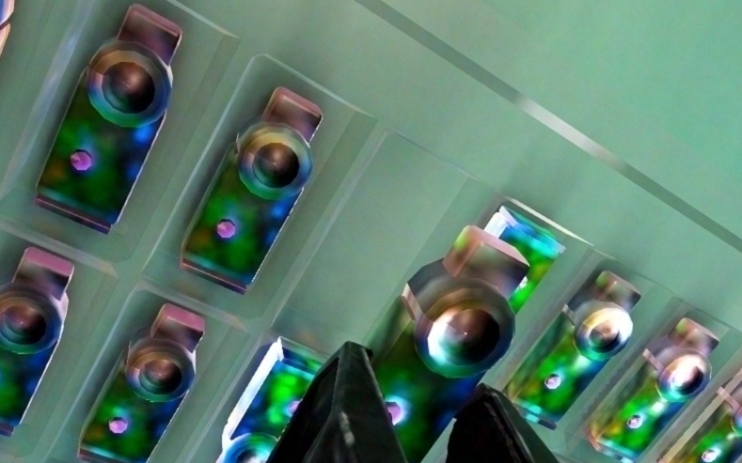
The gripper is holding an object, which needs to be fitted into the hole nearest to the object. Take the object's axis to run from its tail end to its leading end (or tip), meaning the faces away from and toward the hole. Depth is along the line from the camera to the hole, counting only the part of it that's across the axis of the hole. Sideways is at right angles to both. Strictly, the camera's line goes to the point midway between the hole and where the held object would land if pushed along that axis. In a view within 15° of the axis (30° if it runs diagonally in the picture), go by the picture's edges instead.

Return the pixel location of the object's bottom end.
(418, 343)
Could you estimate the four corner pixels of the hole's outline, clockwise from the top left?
(391, 126), (496, 188), (371, 372), (269, 328)
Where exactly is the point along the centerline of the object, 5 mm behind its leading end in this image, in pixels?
(428, 364)
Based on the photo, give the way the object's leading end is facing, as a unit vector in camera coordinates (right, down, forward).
[-0.20, -0.50, 0.84]
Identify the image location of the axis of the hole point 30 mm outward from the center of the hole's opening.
(422, 347)
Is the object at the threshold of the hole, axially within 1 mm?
no
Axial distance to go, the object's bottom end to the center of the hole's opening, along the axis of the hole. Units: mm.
40.2 mm
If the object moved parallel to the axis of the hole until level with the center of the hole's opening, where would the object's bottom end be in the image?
(362, 223)
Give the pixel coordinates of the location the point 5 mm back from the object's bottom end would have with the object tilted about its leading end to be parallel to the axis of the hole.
(428, 364)
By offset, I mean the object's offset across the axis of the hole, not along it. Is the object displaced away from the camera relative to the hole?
No
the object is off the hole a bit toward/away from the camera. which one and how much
toward, 7.7 mm
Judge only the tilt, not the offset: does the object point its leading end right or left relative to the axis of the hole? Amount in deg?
0 deg
